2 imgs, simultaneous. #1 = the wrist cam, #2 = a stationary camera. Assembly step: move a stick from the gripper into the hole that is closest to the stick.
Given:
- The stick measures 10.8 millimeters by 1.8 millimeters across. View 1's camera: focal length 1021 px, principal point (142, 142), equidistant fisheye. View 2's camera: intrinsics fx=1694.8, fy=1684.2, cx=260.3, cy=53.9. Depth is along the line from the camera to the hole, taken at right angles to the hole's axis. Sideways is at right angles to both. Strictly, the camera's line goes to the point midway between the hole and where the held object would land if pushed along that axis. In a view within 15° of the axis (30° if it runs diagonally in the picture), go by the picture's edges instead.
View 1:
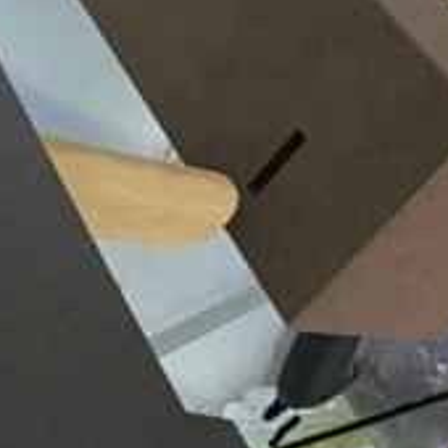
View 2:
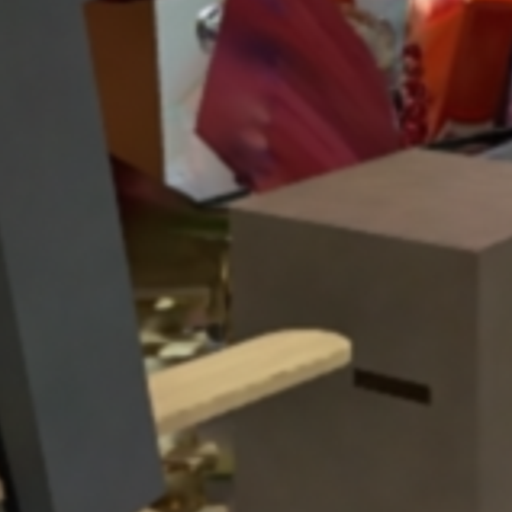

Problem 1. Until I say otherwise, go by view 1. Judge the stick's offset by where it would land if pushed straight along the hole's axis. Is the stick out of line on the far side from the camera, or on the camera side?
On the camera side, 7.3 mm.
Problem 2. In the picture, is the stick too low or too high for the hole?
It's too low in the picture.
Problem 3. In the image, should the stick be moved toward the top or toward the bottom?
Top
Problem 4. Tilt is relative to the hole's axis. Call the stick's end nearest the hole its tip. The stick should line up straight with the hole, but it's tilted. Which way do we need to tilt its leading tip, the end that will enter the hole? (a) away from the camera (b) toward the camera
b
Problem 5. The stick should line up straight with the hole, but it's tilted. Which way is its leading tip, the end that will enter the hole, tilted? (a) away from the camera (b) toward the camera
a
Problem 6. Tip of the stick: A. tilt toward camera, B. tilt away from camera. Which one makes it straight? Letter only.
A
